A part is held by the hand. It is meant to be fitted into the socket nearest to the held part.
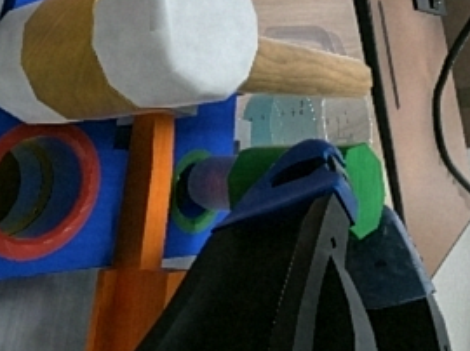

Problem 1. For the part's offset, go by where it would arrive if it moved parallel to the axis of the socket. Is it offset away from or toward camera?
Toward
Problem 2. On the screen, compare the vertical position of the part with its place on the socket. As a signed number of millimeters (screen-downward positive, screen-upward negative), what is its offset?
-3 mm
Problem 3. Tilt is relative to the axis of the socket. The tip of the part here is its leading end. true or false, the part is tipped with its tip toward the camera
false
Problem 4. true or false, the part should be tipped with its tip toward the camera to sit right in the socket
true
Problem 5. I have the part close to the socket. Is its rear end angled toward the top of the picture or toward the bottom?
Bottom
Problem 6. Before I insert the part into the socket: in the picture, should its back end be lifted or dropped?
Lifted
